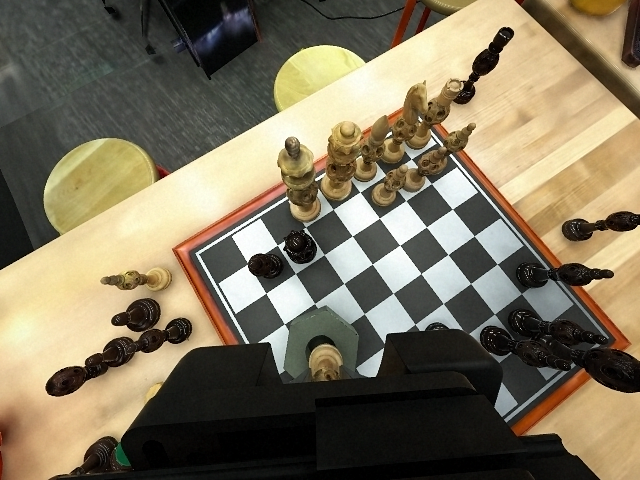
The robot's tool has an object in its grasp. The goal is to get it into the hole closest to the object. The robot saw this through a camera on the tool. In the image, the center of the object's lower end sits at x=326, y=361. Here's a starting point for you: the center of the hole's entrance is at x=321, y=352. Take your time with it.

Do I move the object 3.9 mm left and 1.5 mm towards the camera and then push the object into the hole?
Yes. It's already straight, so go ahead.

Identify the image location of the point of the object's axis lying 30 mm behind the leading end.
x=326, y=378

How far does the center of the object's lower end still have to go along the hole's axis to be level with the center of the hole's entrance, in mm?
15.9 mm

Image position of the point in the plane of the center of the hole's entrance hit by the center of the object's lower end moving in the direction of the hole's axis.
x=325, y=354

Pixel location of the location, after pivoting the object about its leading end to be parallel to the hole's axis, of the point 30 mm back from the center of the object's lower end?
x=326, y=378
